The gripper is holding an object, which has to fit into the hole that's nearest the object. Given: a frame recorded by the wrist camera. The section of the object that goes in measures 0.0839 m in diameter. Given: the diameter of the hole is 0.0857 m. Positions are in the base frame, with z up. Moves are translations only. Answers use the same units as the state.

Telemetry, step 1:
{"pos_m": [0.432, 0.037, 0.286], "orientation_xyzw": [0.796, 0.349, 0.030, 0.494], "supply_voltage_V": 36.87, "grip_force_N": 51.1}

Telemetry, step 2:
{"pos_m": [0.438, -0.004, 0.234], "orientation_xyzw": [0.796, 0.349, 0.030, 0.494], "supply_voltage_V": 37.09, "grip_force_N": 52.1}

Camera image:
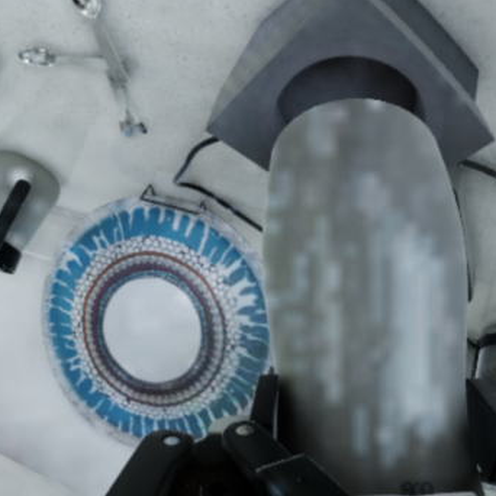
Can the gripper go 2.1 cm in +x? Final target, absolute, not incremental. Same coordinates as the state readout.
[0.459, -0.004, 0.234]
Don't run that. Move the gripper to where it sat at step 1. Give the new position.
[0.432, 0.037, 0.286]
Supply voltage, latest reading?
37.09 V
